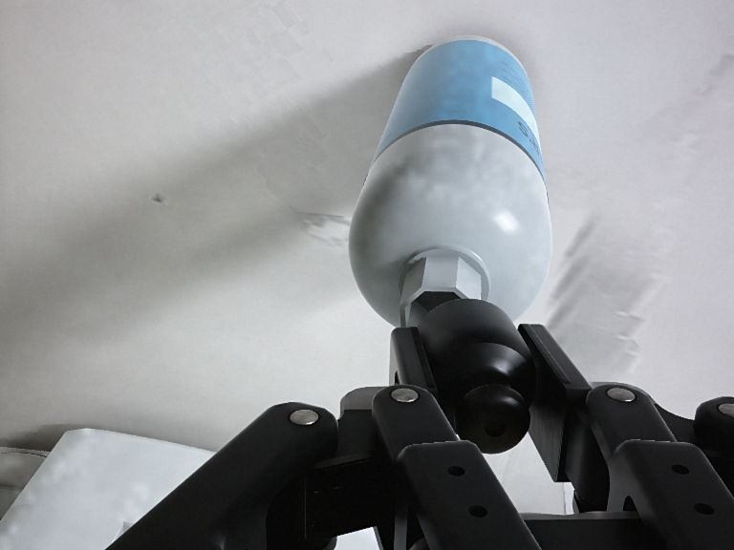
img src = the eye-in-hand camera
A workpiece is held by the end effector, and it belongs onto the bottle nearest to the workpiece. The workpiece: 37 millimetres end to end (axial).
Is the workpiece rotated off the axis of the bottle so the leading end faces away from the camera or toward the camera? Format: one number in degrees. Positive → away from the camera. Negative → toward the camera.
+11
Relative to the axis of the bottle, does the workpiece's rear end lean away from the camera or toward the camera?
Toward
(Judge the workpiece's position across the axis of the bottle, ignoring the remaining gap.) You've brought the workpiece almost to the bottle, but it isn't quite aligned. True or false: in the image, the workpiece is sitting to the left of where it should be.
False
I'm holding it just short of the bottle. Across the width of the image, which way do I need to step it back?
To the left.
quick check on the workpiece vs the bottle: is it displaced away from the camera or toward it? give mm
away from the camera, 1.0 mm
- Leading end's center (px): (463, 346)
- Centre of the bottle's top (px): (439, 320)
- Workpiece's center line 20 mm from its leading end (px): (479, 386)
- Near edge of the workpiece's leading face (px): (466, 296)
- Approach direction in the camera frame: [0.16, -0.52, 0.84]
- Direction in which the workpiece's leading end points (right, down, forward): [-0.05, -0.36, 0.93]
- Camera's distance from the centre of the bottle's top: 18.5 cm
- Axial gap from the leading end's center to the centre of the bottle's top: 0.0089 m
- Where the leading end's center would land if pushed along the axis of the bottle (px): (464, 325)
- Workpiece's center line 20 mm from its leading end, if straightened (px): (459, 399)
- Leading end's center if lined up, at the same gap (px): (437, 340)
